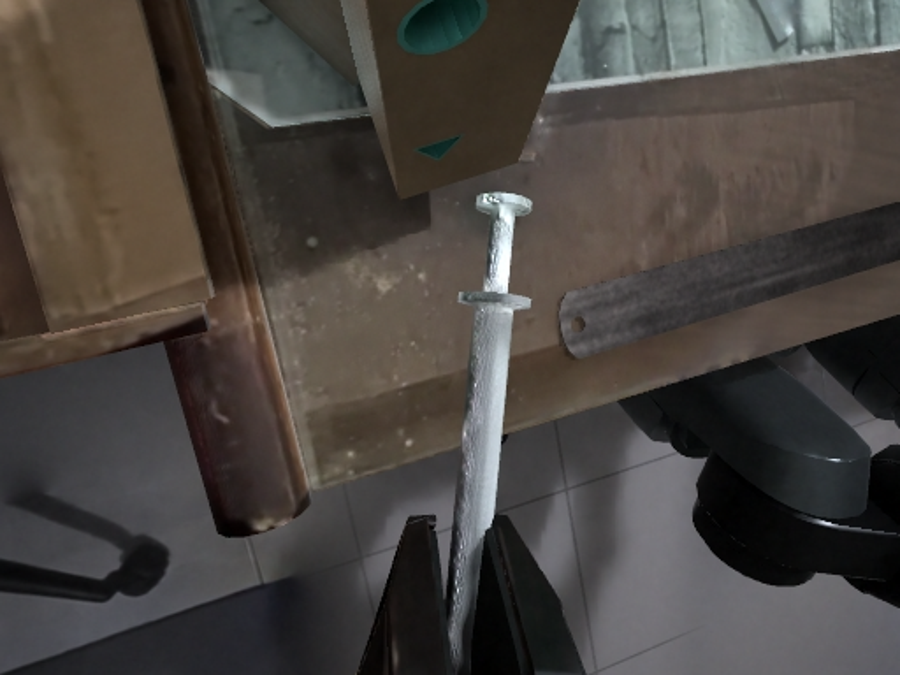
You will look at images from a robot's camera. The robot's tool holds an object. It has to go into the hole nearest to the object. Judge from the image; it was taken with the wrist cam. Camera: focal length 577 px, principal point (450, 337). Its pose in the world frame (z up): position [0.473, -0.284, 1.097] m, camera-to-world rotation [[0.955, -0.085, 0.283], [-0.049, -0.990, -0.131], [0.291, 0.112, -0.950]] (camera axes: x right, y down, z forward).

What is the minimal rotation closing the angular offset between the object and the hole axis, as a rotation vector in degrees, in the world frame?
[-9, 4, 22]
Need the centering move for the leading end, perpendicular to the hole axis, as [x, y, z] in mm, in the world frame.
[0.0, 0.0, 0.1]
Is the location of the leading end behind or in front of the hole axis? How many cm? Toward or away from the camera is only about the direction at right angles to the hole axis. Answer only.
0.00 cm
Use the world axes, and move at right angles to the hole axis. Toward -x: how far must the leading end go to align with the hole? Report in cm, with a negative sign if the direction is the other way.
0.00
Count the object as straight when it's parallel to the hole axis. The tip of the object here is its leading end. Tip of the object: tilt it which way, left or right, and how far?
24° to the left
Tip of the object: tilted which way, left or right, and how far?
24° to the right
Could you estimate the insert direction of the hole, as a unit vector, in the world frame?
[-0.20, 0.94, -0.27]
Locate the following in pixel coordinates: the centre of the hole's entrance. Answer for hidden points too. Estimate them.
(442, 24)
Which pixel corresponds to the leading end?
(503, 200)
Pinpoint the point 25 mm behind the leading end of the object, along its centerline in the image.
(490, 339)
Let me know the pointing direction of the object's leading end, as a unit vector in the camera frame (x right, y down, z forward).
[0.10, -0.99, 0.03]
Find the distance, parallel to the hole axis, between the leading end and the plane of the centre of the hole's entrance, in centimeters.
3.48 cm
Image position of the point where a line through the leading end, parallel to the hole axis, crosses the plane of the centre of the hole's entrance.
(442, 24)
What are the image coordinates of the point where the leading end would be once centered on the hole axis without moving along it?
(503, 200)
